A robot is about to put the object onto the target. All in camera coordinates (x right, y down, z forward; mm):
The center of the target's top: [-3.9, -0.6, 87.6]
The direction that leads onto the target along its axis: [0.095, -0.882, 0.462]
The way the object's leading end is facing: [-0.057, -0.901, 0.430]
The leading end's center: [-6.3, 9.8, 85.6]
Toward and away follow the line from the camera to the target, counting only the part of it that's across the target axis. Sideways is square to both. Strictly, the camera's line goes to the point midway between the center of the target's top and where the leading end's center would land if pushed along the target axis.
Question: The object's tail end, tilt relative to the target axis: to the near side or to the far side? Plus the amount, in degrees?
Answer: 1° to the far side
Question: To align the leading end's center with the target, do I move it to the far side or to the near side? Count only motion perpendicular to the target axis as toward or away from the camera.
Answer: near side
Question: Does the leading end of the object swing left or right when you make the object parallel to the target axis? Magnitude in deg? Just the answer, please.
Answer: 9° right
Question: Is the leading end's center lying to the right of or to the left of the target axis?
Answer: left
